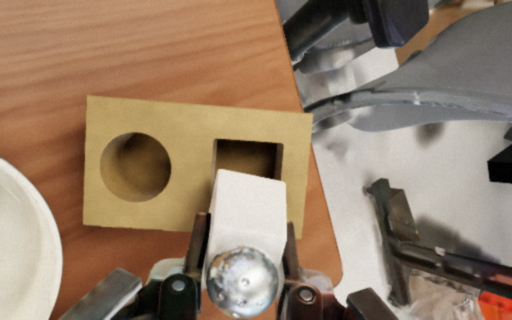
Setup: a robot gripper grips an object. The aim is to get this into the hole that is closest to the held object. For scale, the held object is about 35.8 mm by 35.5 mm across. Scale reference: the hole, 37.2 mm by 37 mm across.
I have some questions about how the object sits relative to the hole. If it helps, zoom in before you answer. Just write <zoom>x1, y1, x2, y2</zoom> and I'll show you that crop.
<zoom>50, 50, 320, 320</zoom>
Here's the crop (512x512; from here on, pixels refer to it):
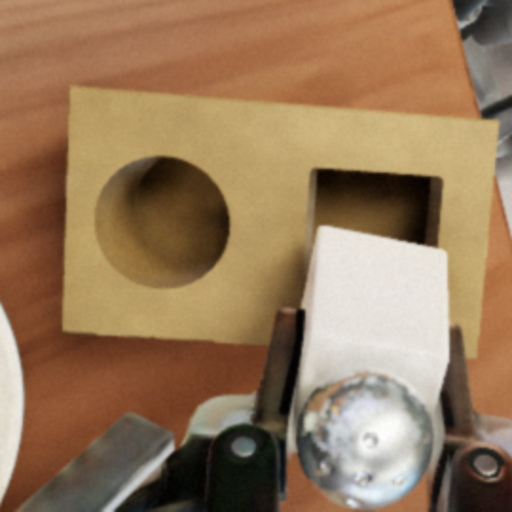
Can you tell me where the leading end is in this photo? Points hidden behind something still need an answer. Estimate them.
(369, 295)
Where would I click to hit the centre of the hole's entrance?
(372, 238)
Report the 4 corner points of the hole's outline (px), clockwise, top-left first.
(310, 166), (443, 176), (432, 307), (301, 299)
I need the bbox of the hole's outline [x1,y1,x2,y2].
[301, 166, 443, 307]
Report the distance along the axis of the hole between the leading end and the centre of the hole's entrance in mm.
Unclear from nearly end-on: probably 0 to 8 mm. A side view would help.
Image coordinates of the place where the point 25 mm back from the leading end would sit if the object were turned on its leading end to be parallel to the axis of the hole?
(370, 319)
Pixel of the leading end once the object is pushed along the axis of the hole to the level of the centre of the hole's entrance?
(369, 292)
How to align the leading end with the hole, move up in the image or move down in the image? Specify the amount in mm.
15 mm up
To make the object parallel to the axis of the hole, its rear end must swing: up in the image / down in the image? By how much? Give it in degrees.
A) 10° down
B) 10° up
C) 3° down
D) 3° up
B
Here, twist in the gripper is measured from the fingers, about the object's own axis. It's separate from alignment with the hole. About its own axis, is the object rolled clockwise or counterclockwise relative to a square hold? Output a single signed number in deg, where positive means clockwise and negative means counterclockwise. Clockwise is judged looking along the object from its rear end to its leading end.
7
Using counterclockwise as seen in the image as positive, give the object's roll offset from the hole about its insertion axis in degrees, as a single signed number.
-8
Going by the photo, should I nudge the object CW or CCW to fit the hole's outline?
Nudge it 8° CCW.
